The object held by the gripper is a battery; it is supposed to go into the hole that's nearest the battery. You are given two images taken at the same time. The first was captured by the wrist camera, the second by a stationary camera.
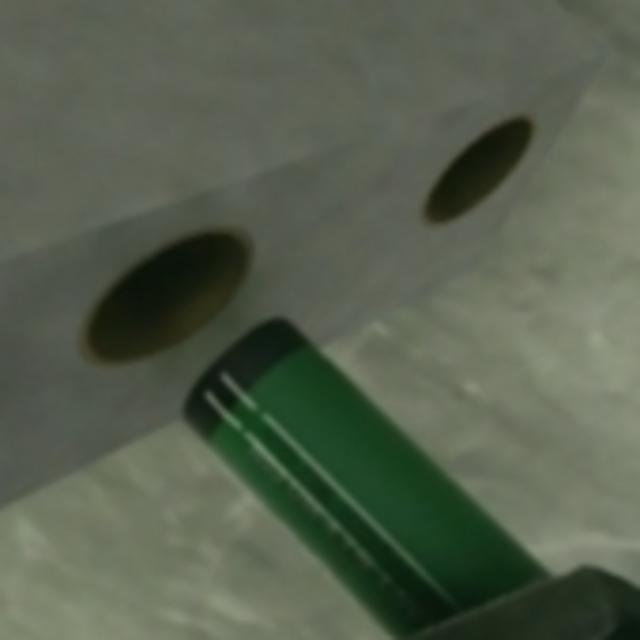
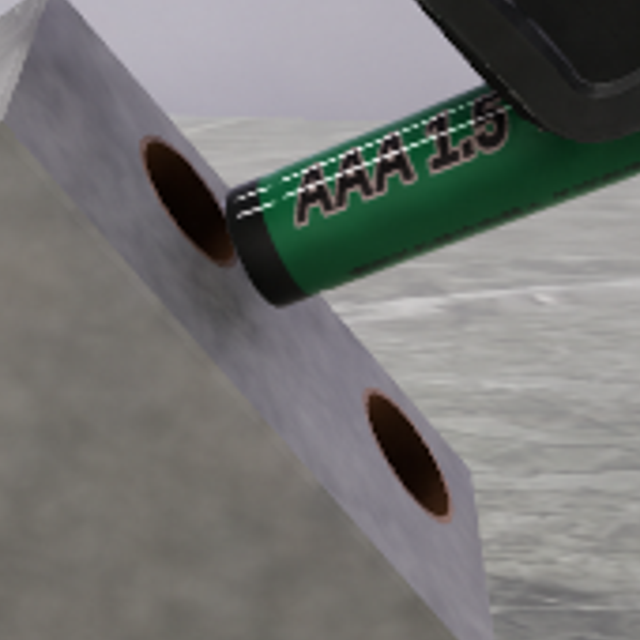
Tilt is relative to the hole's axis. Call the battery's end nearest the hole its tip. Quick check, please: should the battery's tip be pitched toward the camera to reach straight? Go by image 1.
No

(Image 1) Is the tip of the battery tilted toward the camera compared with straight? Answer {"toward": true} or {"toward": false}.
{"toward": true}

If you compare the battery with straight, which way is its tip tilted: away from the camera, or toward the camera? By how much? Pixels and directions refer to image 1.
Toward the camera, 6 degrees

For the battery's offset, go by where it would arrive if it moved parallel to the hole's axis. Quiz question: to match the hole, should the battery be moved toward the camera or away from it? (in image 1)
Toward it

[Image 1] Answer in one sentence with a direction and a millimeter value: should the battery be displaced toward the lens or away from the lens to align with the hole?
It should be displaced 7.2 mm toward the lens.

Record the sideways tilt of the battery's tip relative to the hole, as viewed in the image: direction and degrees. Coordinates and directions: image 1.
Left, 8°

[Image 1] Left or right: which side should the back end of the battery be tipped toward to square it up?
Left
